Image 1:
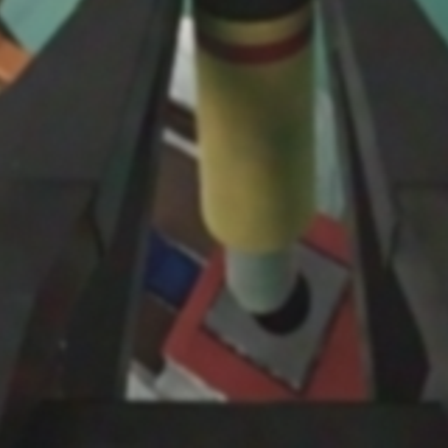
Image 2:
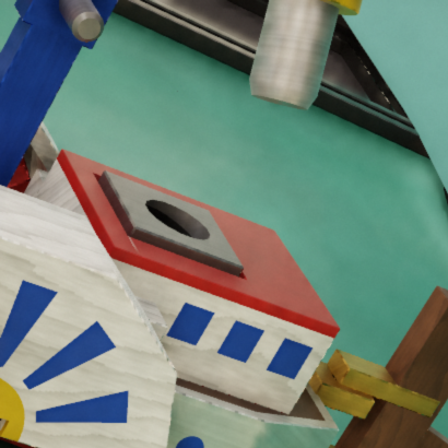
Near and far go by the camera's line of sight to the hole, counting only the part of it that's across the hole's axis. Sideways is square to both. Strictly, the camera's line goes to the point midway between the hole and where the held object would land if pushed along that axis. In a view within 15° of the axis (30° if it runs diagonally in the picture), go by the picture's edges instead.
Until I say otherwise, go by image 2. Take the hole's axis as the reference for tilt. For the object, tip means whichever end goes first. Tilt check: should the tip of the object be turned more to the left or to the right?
left
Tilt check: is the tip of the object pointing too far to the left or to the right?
right
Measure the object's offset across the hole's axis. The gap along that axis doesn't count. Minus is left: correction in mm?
-6.1 mm
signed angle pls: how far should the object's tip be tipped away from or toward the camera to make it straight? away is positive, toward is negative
+18°
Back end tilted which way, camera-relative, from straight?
Away from the camera.
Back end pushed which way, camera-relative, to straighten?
Toward the camera.
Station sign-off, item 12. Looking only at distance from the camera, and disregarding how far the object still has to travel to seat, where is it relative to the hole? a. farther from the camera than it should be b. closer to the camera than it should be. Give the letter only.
b
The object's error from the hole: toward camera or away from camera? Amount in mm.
Toward camera, 3.5 mm.
